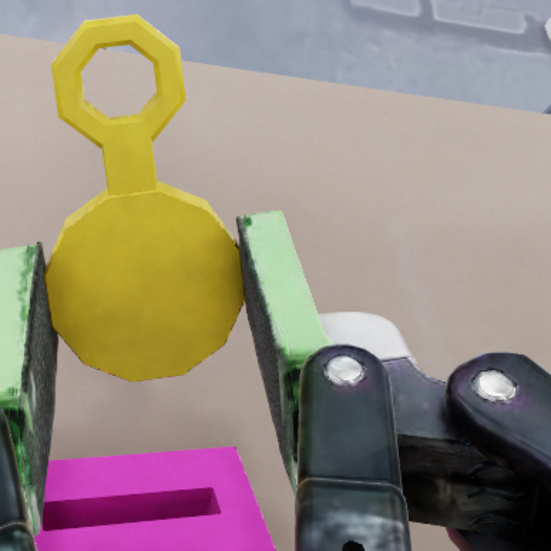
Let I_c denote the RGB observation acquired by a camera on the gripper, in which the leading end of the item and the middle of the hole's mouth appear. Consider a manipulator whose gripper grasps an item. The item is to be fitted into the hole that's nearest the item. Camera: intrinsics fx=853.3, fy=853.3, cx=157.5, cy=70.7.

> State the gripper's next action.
Swing the item's rear end 16.0° right and 11.3° toward the camera, pivoting on its leading end. Roll it 10.3° counterclockwise, as seen from its rear end. Shift the item 0.0006 m toward the camera. Then guide it straight in.
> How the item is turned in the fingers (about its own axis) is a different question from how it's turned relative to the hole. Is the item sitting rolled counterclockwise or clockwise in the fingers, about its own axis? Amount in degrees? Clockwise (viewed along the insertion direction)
Counterclockwise, 0.1°
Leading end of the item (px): [157, 371]
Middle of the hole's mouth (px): [131, 508]
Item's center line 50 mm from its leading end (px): [123, 114]
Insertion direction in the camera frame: [-0.14, 0.92, 0.36]
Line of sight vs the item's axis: 62.1°
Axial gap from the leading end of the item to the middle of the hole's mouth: 0.0345 m
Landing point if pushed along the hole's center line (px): [134, 506]
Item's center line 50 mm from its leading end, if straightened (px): [197, 134]
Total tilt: 19.5°
